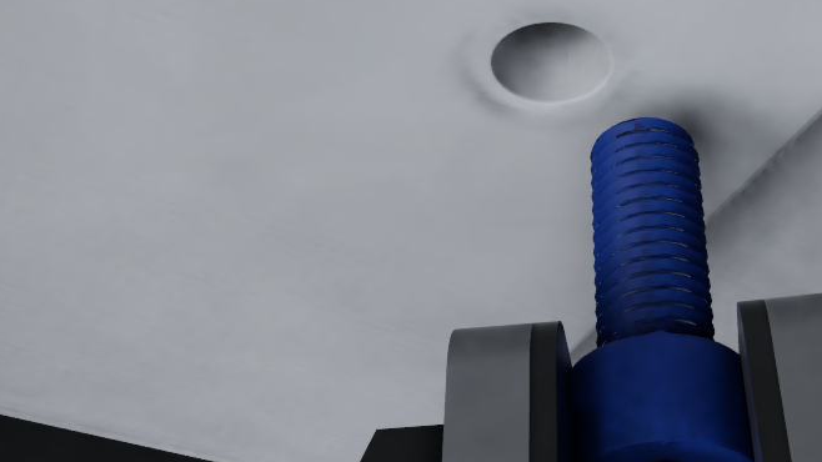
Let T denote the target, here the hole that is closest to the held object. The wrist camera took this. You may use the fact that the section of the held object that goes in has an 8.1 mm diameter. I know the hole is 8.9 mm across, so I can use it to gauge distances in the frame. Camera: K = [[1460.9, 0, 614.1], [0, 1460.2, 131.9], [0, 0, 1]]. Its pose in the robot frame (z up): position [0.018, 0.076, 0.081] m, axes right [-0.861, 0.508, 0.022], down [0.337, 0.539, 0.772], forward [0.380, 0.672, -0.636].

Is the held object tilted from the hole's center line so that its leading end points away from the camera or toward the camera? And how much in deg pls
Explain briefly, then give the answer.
Leading end at (644, 152)
20 mm back along its center line: (658, 381)
If it were straight, that would be at (654, 383)
The difference has a component of 2.2 px toward the camera
At about 7.47 px/mm, that's 2.2 / 7.47 = 0.3 mm
Its tail end leans asin(0.3 / 20) = 1° that way, so its leading end points away from the camera
Answer: away, 1°
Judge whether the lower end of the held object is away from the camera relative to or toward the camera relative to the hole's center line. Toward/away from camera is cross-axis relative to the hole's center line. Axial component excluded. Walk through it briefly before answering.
Leading end at (644, 152), hole at (551, 65)
Gap along the axis ≈ 5.4 mm
Pushed straight in, it lands at (641, 99)
Its miss has a component of 35.5 px away from the camera
Scale that way ≈ 8.54 px/mm
Offset = 35.5 / 8.54 = 4.2 mm
Answer: away
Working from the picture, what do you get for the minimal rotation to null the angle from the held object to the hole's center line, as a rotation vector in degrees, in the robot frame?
[0, 1, 0]
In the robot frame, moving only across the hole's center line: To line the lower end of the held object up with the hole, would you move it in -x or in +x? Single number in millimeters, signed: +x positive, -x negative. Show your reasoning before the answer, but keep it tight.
Move right ≈ -6.9 mm, along [-0.86, 0.50, 0.00]
Move away from the camera ≈ -4.2 mm, along [0.50, 0.86, 0.00]
x: -6.9 × -0.86 + -4.2 × 0.5 = 3.8 mm
Answer: 3.8
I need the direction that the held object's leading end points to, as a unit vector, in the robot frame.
[0.02, 0.01, -1.00]
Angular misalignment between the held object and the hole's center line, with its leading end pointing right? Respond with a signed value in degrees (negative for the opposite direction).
-1
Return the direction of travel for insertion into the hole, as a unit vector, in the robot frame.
[0.00, 0.00, -1.00]
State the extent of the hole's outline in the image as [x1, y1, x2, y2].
[492, 24, 610, 103]
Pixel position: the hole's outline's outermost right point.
(610, 64)
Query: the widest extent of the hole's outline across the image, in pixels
118 px
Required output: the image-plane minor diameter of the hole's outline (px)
79 px
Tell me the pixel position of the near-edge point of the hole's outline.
(549, 24)
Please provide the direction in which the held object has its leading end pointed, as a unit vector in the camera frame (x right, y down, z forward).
[-0.03, -0.76, 0.65]
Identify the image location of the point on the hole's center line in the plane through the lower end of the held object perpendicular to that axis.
(551, 119)
